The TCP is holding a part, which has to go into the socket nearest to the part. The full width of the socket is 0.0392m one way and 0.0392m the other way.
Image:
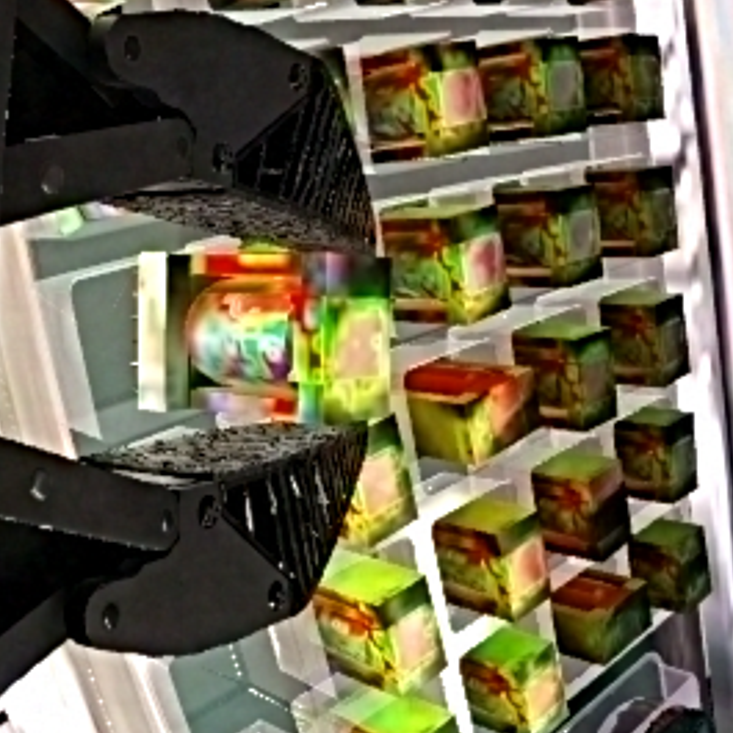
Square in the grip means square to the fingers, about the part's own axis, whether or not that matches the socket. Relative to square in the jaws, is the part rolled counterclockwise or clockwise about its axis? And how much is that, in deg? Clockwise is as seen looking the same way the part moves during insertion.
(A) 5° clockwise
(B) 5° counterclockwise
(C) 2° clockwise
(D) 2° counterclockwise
D
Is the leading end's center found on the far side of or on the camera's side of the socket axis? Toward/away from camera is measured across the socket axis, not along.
camera's side
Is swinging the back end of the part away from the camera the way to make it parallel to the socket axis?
no
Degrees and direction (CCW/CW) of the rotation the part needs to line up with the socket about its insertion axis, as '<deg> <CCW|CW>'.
14 CCW
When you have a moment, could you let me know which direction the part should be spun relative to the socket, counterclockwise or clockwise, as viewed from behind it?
Counterclockwise
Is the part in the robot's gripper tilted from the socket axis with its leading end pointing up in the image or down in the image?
down
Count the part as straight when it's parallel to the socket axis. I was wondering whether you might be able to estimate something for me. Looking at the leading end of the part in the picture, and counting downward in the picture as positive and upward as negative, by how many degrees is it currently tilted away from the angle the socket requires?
+2°
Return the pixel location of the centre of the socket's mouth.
(157,344)
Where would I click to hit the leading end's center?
(185,328)
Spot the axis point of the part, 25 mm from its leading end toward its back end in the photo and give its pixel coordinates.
(261,332)
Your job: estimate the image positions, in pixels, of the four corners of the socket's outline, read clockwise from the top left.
(67,280), (210,244), (239,400), (104,450)
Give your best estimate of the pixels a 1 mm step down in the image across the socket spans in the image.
4.2
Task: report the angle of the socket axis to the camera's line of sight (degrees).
28
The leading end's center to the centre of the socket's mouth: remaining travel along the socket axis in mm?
18.3 mm
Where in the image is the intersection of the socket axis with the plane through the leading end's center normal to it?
(194,348)
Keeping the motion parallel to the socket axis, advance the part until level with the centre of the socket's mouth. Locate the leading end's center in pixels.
(148,325)
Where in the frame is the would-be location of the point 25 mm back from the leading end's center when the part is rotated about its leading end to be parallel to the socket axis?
(244,334)
